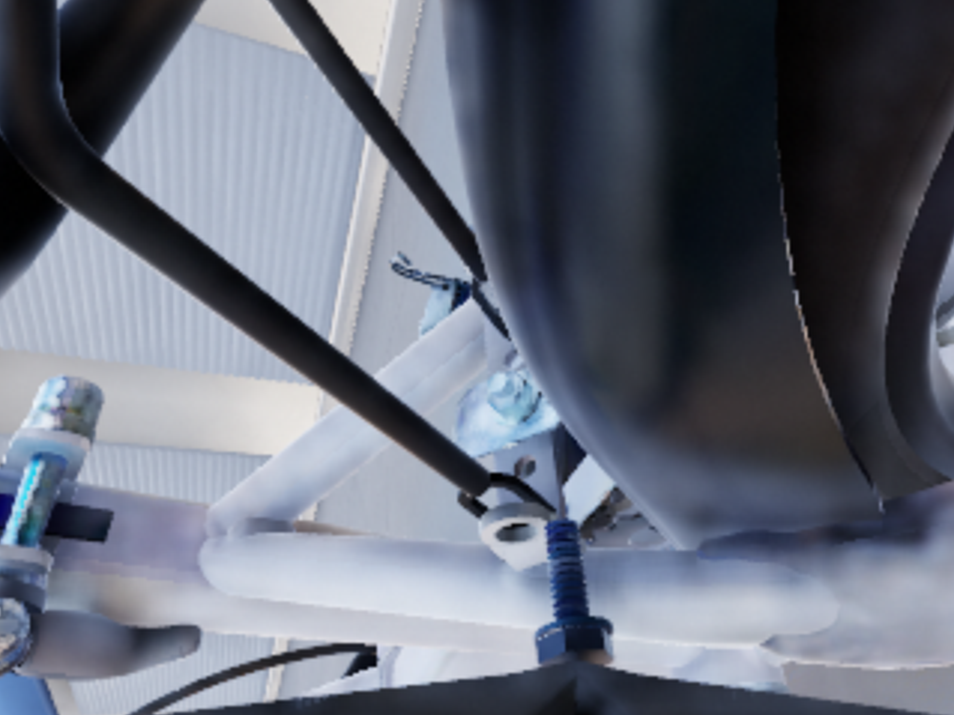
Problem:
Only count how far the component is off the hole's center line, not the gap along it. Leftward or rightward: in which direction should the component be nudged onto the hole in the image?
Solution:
Leftward
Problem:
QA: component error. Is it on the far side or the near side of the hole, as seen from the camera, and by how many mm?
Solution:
Near side, 5.1 mm
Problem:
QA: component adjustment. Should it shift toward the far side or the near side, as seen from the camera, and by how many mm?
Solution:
Far side, 5.1 mm
